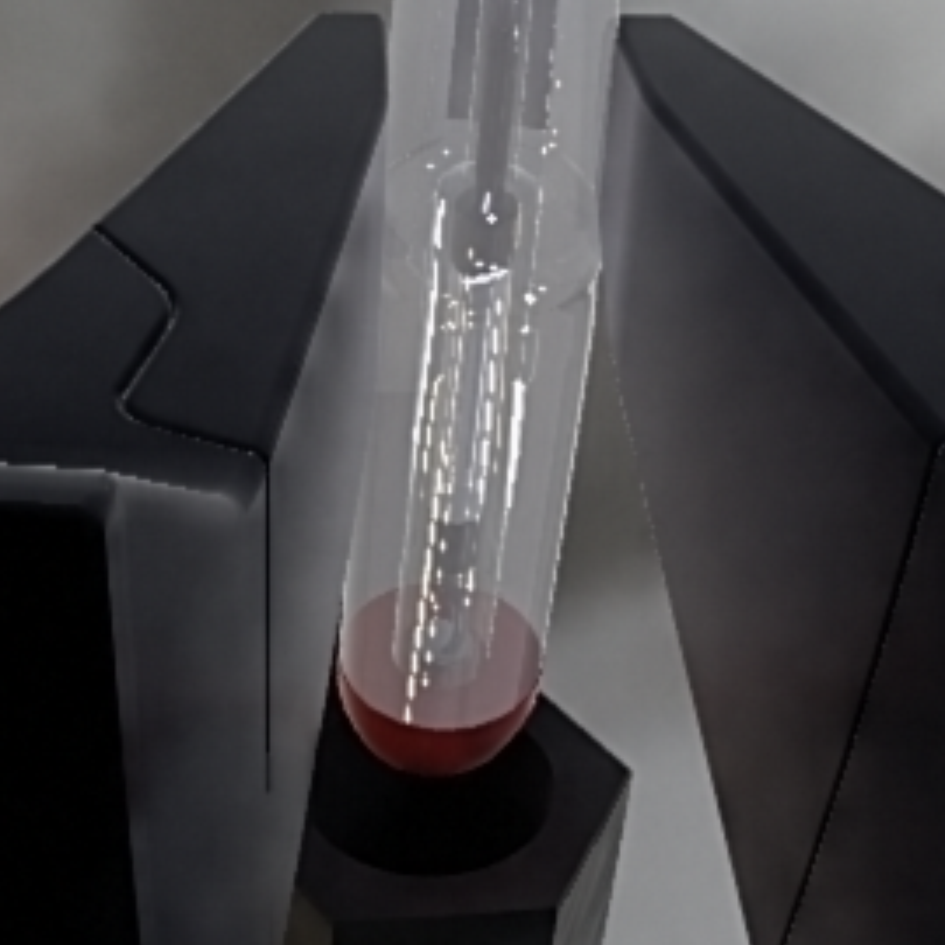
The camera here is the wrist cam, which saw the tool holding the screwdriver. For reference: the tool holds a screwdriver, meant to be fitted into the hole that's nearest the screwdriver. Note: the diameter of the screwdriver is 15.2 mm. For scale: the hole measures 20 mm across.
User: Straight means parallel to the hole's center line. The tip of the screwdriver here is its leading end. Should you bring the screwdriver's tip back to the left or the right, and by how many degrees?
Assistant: The right, 2°

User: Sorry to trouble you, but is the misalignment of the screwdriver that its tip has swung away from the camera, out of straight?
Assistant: Yes

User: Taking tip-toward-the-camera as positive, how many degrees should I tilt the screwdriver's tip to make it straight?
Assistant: 5 degrees

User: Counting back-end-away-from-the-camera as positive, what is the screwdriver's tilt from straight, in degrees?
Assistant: -5 degrees
